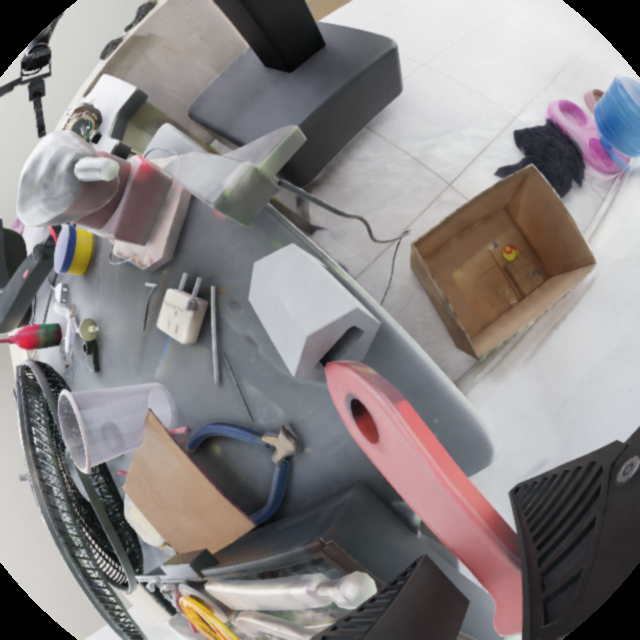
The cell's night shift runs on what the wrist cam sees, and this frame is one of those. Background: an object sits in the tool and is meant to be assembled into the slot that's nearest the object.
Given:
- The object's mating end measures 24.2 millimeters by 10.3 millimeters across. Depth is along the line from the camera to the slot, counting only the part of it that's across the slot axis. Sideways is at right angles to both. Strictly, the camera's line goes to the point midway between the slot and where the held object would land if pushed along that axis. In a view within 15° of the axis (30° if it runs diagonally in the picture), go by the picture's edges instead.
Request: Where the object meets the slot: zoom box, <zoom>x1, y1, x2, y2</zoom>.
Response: <zoom>200, 240, 500, 540</zoom>
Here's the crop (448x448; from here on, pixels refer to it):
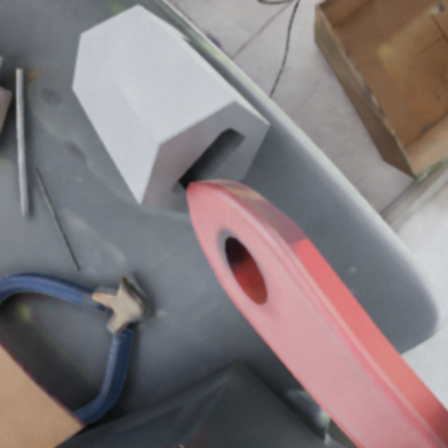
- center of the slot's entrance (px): (208, 164)
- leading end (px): (198, 184)
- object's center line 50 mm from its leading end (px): (311, 324)
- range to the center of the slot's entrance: 11.8 cm
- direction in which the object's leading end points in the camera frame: [-0.49, -0.56, 0.67]
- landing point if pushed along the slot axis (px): (192, 176)
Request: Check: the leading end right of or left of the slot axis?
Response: left
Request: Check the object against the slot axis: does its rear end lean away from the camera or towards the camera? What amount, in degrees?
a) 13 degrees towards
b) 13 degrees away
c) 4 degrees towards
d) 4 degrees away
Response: c
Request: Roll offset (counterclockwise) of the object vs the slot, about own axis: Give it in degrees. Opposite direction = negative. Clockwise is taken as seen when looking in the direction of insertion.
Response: 22
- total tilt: 4 degrees
